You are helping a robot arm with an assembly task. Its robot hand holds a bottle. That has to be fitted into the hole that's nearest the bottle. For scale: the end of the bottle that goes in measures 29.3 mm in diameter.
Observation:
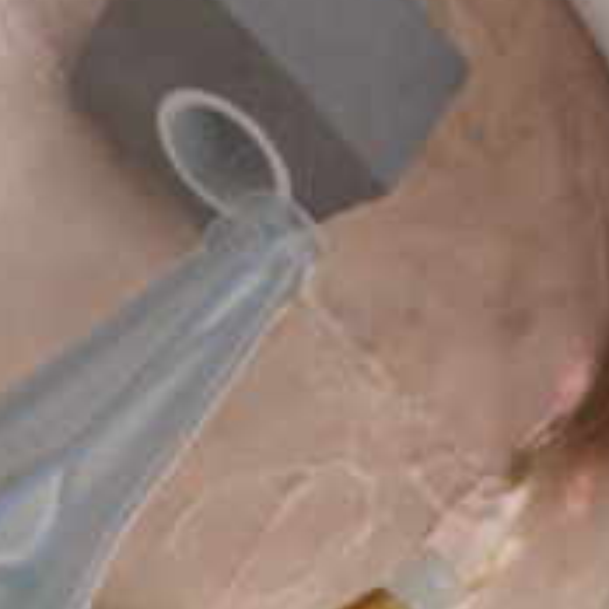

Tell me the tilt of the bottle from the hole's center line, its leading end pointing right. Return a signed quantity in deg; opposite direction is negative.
0
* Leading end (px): (284, 227)
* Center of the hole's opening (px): (221, 160)
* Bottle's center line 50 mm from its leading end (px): (159, 364)
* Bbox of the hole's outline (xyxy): [169, 104, 277, 213]
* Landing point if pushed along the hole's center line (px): (285, 227)
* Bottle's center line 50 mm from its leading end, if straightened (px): (160, 364)
